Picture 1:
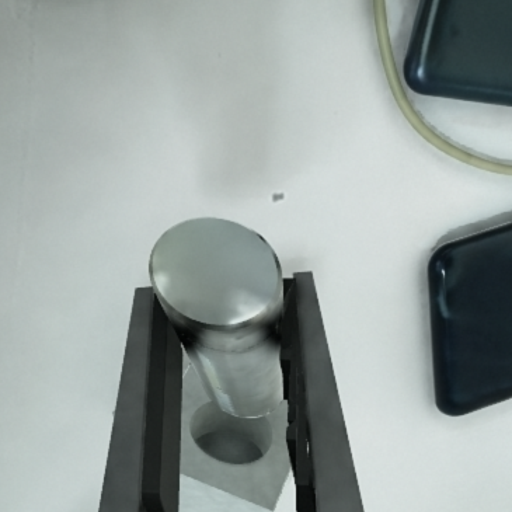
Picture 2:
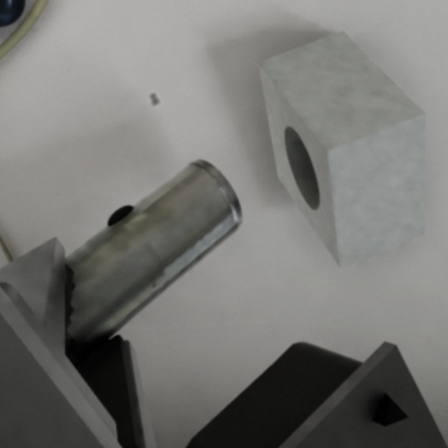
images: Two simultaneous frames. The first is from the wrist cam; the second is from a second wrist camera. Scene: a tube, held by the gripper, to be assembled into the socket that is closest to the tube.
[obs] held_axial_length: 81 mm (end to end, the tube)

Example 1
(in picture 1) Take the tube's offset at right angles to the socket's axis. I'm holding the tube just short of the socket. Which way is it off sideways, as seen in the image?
Right.

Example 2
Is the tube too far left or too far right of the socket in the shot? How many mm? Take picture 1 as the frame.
Right, 1 mm

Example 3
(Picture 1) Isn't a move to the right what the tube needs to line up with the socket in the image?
No

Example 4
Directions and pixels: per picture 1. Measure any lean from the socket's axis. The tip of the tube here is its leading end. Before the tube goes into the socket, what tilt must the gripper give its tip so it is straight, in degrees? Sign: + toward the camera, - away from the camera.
+22°

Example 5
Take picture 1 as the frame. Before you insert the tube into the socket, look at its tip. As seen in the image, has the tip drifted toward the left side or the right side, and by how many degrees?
The right side, 5 degrees

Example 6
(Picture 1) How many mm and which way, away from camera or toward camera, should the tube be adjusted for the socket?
1 mm toward the camera.
